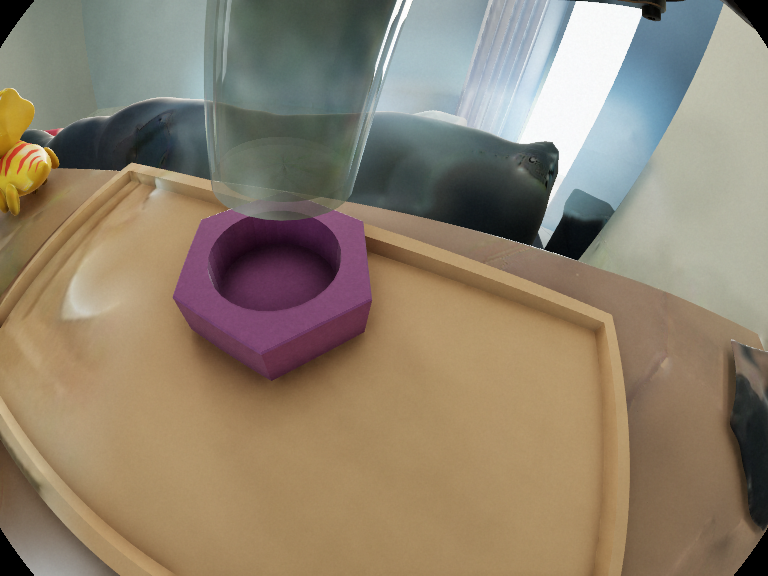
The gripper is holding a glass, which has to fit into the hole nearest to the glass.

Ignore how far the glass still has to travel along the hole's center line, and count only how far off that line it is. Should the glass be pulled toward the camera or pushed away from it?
pulled
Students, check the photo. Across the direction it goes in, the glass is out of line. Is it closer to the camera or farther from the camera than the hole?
Farther
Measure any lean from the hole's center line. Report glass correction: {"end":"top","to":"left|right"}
{"end":"top","to":"left"}
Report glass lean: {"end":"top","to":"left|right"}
{"end":"top","to":"right"}
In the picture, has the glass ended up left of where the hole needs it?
No
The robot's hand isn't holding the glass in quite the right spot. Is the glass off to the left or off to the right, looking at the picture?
It's off to the right.
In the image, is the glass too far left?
No
